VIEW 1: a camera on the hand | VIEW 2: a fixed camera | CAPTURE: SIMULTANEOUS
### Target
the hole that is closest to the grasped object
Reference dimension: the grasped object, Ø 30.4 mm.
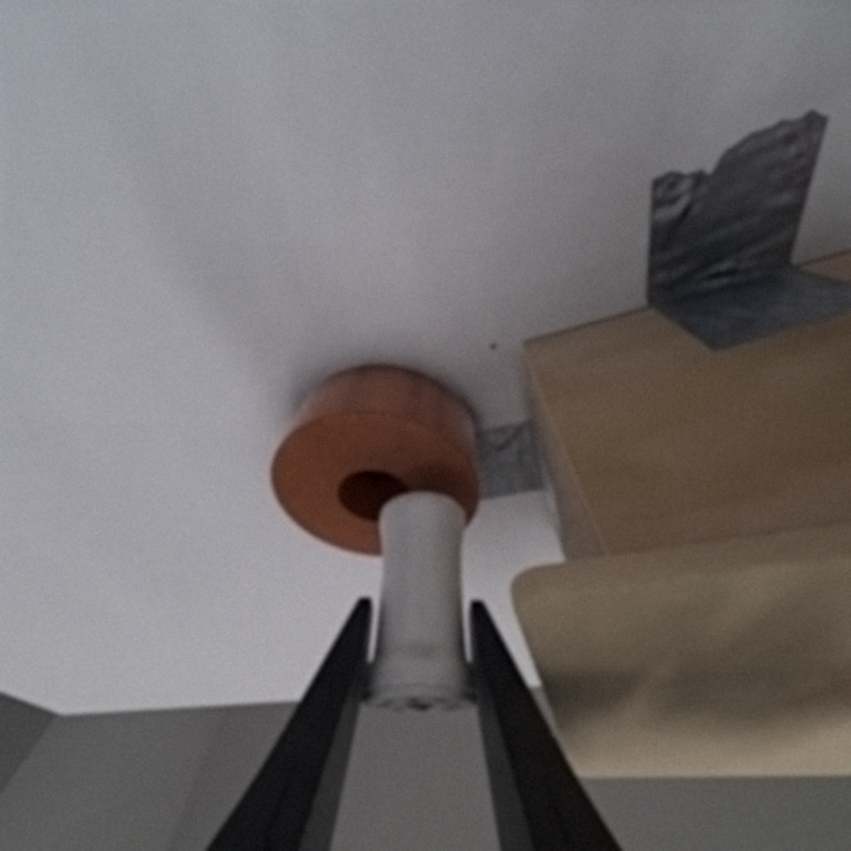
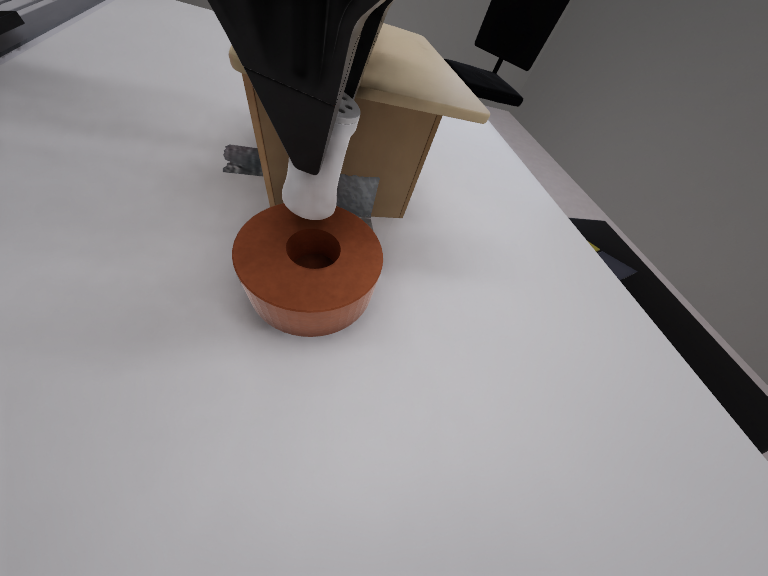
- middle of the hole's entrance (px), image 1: (375, 497)
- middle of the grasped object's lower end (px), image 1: (422, 514)
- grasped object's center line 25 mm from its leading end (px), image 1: (421, 584)
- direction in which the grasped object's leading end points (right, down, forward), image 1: [0.01, -0.71, 0.71]
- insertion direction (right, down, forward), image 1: [0.04, -0.59, 0.80]
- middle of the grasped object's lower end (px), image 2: (309, 202)
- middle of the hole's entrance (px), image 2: (314, 247)
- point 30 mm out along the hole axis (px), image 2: (313, 207)
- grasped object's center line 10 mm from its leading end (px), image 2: (311, 188)
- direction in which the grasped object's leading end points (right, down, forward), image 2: [-0.38, 0.51, 0.77]
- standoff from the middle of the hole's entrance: 14.8 mm
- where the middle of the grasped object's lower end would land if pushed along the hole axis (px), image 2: (310, 221)
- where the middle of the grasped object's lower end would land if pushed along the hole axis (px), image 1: (424, 484)
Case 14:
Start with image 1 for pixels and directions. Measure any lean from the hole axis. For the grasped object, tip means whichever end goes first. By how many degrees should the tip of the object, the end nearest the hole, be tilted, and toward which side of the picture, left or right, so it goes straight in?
3.0° to the right
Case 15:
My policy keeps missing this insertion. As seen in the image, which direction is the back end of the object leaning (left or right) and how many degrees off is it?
Right, 3.0 degrees
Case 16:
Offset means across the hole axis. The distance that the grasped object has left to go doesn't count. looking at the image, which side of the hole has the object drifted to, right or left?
right
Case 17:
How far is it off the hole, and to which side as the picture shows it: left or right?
19.2 mm to the right
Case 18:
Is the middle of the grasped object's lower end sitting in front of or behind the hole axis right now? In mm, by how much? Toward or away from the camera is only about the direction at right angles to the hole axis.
11.3 mm in front
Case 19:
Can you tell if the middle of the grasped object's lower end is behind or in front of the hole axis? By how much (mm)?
11.3 mm in front
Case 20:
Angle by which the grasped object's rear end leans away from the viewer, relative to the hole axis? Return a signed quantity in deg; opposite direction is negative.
8.3
